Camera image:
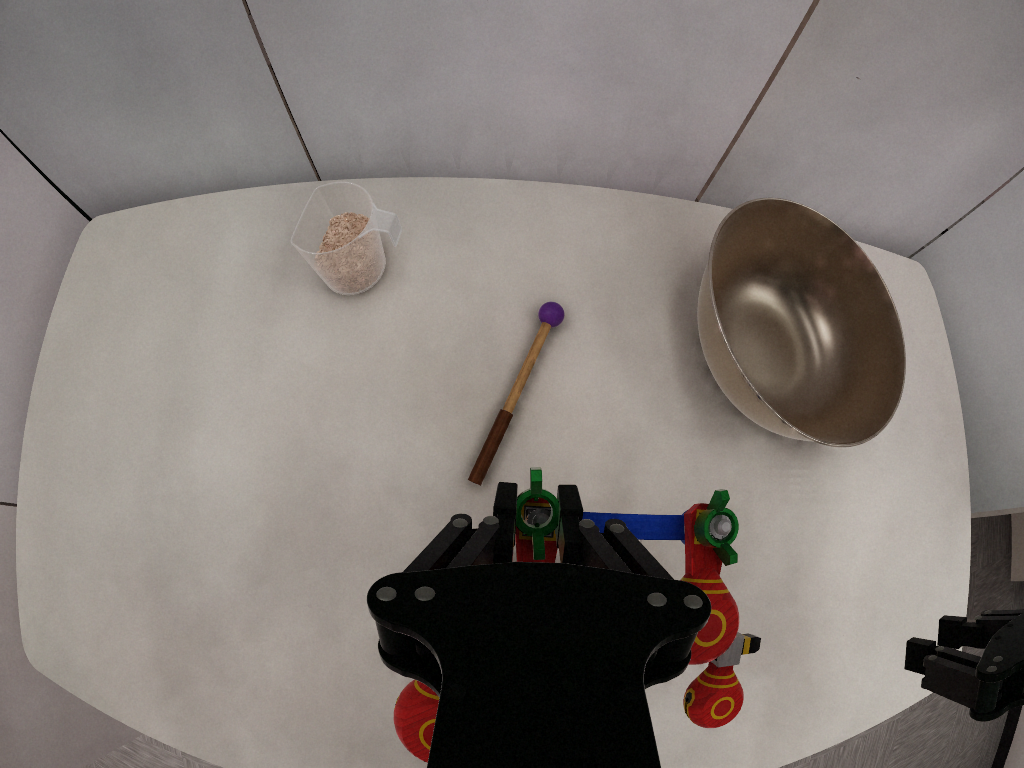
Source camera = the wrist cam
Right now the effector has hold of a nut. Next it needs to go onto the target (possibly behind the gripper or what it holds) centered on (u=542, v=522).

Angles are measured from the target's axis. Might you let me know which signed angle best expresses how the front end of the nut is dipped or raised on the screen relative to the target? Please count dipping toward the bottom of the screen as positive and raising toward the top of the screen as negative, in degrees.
-5°

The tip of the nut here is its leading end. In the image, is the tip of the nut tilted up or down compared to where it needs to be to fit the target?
up

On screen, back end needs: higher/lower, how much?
Higher, 5°

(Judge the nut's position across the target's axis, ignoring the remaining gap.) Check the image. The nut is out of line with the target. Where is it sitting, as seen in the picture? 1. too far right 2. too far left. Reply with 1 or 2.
2

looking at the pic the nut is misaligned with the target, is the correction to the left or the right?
to the right

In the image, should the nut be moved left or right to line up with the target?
Right

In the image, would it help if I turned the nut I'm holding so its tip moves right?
No

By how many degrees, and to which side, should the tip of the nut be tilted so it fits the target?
4° to the left

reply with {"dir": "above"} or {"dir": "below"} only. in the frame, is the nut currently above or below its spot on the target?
{"dir": "above"}

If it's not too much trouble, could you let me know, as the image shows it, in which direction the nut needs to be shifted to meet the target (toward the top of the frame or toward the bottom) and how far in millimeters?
Toward the bottom of the frame, 4.8 mm
